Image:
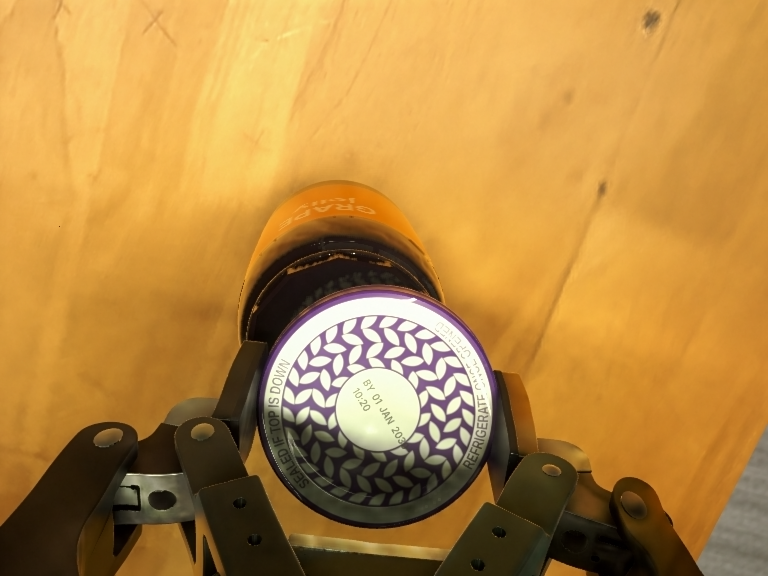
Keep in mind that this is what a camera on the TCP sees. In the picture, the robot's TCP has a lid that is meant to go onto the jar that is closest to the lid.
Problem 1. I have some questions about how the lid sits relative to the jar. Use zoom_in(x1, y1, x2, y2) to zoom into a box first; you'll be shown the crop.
zoom_in(190, 126, 640, 576)
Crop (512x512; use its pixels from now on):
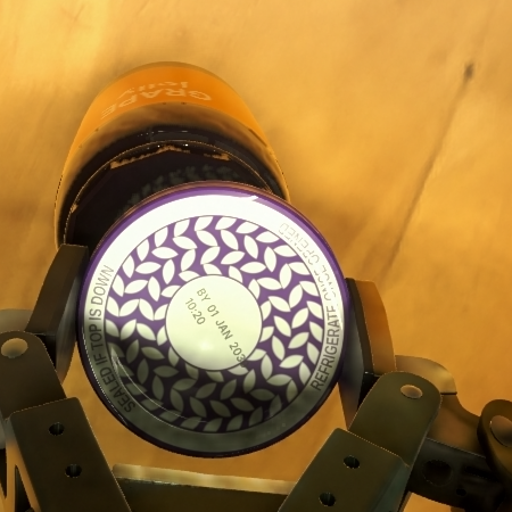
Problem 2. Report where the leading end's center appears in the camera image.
(213, 314)
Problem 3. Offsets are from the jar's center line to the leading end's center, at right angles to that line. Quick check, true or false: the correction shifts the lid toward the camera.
True
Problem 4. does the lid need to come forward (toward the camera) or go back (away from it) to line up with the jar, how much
forward, 9.2 mm
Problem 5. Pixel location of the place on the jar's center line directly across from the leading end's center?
(179, 284)
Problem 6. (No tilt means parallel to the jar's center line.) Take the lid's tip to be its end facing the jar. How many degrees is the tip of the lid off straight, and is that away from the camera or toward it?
13°, away from the camera
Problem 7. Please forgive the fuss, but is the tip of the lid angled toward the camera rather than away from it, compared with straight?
No
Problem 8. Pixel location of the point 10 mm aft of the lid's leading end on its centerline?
(213, 324)
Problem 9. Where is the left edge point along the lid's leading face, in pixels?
(80, 331)
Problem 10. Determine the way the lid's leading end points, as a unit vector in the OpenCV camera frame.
[-0.01, -0.07, 1.00]
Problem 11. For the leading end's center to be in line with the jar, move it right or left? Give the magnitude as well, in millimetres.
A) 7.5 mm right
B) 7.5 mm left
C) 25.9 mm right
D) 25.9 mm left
B
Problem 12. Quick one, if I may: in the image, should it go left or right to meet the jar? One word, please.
left
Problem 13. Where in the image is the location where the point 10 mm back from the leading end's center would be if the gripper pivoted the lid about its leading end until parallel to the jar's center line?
(216, 333)
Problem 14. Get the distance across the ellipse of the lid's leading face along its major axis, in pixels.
269
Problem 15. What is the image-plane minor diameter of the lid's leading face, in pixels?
263
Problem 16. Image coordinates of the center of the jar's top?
(177, 260)
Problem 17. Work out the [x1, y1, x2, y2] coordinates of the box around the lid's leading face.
[78, 180, 347, 445]
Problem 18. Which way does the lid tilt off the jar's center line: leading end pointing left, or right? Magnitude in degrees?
3 deg right
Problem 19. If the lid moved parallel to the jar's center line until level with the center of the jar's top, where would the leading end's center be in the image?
(209, 288)
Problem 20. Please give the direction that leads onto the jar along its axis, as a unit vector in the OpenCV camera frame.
[-0.08, -0.29, 0.95]
